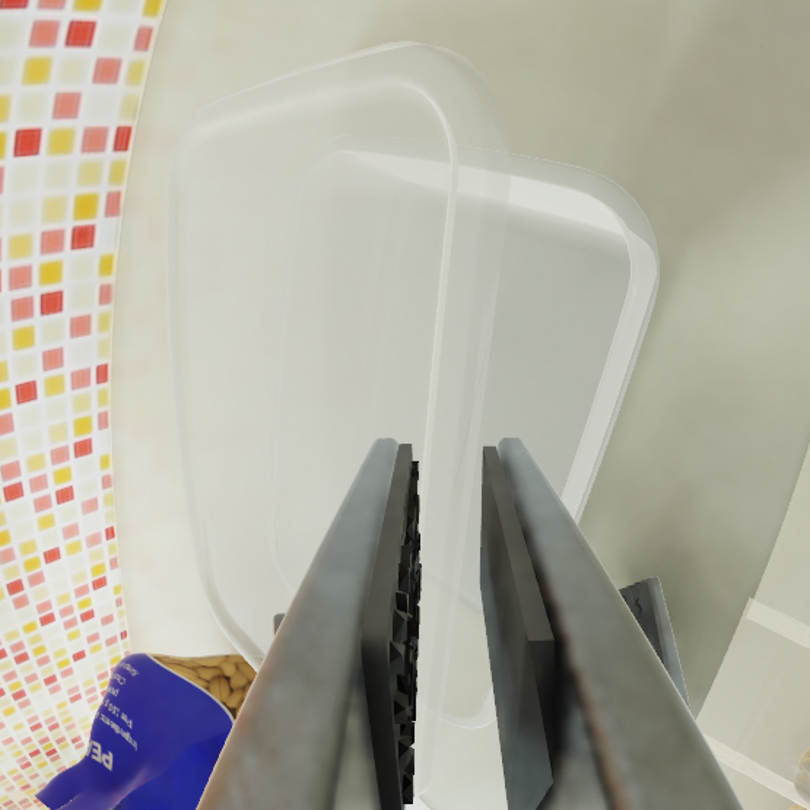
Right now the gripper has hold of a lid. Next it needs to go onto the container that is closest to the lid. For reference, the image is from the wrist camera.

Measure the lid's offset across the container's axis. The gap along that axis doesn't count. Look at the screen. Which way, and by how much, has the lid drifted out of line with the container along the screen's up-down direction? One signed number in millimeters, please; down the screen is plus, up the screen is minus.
-8.1 mm

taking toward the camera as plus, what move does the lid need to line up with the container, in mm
-2.2 mm

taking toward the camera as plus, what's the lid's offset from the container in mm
+2.2 mm

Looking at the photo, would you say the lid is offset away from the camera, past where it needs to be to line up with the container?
No

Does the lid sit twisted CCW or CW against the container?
It sits twisted 6° CCW.

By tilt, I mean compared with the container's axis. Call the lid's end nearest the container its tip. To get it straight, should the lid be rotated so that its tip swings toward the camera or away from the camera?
Away from the camera
